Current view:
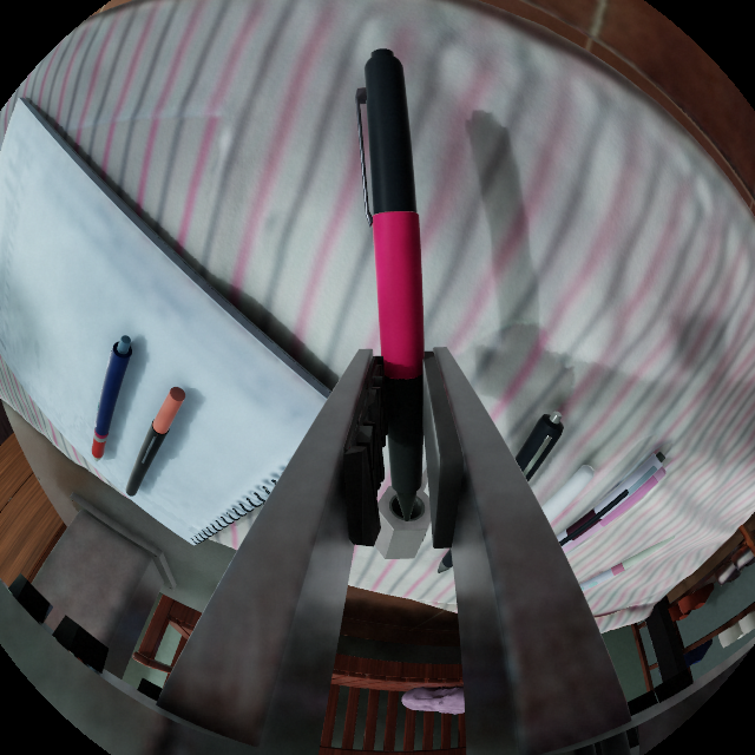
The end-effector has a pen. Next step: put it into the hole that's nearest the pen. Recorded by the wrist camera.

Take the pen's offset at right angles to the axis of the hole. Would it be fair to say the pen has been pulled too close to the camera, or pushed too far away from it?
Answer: pulled

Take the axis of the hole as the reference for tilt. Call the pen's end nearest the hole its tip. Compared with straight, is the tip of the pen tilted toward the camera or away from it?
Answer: The tip is tilted 5° toward the camera.

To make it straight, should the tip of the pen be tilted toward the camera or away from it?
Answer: The tip should be tilted 5° away from the camera.

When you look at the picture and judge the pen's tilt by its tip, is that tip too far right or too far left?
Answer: The tip is too far right.
